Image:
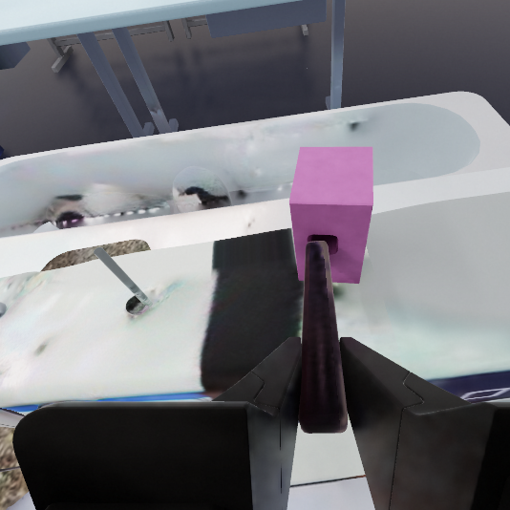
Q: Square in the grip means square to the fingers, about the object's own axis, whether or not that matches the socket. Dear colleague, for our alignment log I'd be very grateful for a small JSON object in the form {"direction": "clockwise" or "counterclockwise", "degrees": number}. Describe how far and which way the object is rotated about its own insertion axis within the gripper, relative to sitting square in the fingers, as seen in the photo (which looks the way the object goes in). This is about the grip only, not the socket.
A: {"direction": "counterclockwise", "degrees": 6.1}
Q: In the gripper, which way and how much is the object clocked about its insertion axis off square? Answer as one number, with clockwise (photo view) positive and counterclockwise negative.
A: -6.1°
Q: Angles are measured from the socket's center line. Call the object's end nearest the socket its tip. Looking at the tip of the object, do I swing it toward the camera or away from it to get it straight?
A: Toward
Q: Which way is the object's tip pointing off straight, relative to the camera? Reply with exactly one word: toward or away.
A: away
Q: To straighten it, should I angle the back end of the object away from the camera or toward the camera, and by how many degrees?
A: Away from the camera, 11.4 degrees
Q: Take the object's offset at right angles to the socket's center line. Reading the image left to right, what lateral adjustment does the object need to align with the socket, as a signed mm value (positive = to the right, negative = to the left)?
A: +2.7 mm
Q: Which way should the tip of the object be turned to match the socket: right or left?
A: Right
